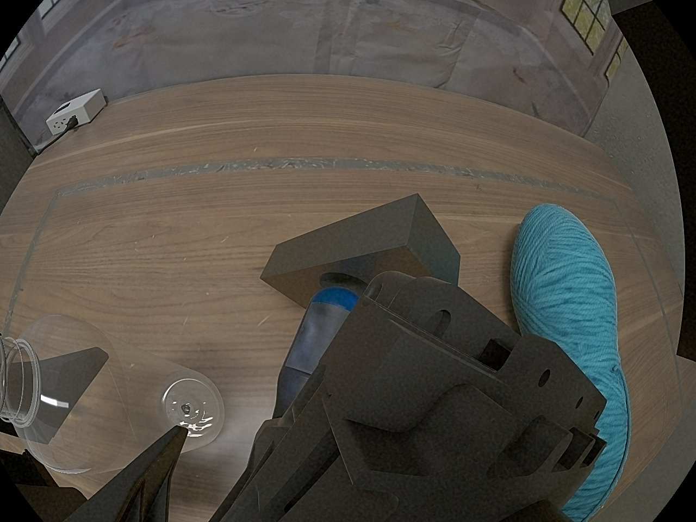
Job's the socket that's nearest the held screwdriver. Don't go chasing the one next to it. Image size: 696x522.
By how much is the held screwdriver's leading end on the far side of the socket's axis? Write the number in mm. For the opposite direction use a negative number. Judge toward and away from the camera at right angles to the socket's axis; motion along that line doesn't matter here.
0.3
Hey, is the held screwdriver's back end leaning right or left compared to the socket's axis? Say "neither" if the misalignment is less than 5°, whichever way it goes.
neither
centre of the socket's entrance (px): (346, 288)
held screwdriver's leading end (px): (345, 292)
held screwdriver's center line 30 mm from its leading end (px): (327, 339)
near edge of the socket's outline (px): (351, 275)
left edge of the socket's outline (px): (318, 278)
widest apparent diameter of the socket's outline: 59 px
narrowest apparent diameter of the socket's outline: 25 px
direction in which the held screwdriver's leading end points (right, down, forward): [0.31, -0.81, 0.50]
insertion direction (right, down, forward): [0.29, -0.82, 0.50]
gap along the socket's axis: 2.1 mm
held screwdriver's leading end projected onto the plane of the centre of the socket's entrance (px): (346, 288)
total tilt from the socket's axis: 1°
